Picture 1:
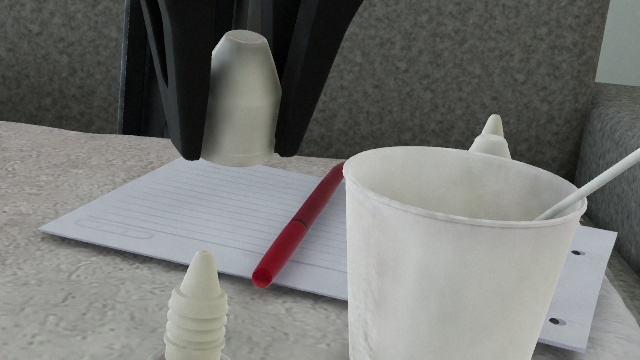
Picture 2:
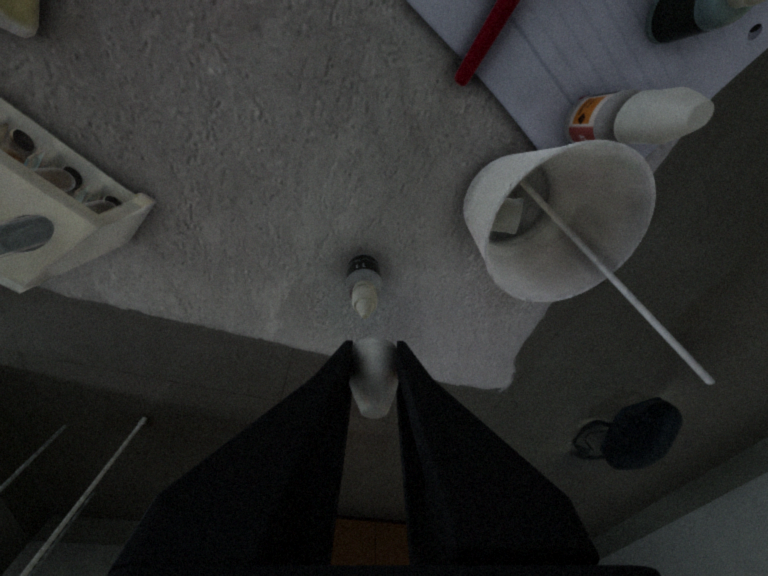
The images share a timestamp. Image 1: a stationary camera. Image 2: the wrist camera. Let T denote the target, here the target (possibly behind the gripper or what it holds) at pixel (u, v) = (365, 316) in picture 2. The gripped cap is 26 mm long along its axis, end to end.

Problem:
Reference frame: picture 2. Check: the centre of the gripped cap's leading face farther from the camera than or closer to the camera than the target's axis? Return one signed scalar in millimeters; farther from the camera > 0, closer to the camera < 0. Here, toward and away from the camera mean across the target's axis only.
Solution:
0

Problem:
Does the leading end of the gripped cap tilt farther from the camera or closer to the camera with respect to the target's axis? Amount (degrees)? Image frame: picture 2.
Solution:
13° closer

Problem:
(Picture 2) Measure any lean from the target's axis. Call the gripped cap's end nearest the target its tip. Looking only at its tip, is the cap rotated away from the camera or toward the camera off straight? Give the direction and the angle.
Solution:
Toward the camera, 13°

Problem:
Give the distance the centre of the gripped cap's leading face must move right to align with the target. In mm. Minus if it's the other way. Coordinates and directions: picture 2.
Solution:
-4

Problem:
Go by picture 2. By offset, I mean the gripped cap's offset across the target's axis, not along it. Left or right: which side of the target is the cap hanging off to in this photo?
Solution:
right
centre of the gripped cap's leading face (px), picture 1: [229, 145]
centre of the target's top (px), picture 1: [204, 251]
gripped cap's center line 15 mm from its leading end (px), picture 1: [239, 83]
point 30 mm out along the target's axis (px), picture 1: [215, 122]
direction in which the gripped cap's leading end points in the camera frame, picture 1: [-0.17, 0.86, 0.49]
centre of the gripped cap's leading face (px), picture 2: [373, 351]
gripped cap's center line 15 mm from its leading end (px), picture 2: [374, 385]
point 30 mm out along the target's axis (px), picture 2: [364, 361]
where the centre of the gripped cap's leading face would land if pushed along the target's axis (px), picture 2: [372, 315]
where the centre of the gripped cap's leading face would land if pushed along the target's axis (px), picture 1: [220, 251]

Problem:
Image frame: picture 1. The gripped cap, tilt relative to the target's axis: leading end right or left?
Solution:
left
